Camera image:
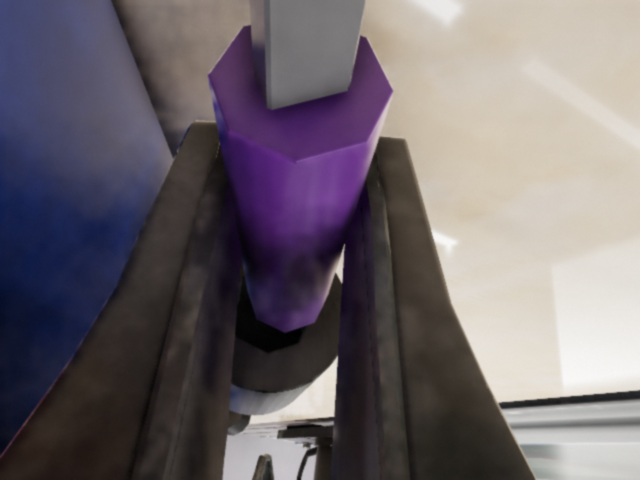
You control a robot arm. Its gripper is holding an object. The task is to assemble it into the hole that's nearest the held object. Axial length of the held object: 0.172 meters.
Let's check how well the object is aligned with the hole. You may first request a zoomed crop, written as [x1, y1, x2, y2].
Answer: [140, 160, 380, 400]
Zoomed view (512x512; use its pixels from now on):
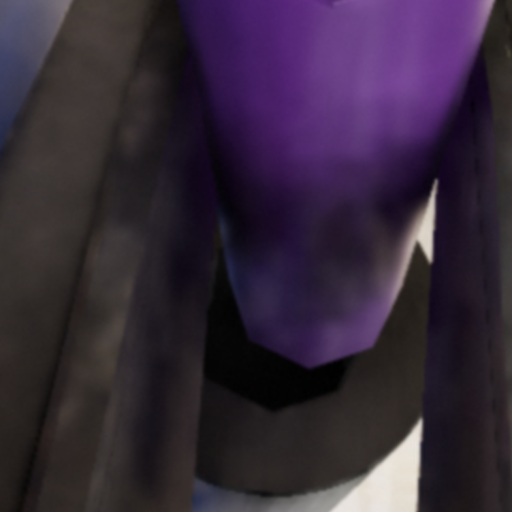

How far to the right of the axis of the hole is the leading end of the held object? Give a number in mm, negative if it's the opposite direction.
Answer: 2

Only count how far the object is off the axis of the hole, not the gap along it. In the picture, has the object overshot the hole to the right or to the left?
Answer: It has overshot to the right.

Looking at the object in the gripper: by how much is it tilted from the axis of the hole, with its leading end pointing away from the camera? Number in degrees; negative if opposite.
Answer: 4

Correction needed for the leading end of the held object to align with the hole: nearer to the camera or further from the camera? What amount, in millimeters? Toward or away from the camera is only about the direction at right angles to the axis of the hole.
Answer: 3 mm nearer

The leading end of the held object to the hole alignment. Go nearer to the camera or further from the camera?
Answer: nearer

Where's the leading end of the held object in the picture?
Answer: (315, 284)

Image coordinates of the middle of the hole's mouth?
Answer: (279, 317)

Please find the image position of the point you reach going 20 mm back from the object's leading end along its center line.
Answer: (320, 204)

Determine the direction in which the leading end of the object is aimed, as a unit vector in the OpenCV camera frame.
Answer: [-0.08, 0.38, 0.92]

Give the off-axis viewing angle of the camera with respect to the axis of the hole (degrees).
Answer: 18

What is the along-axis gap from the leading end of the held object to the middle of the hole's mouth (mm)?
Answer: 4

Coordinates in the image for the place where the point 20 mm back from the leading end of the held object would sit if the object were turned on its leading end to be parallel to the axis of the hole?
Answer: (350, 196)

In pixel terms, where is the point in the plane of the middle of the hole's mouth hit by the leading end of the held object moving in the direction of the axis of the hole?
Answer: (309, 299)
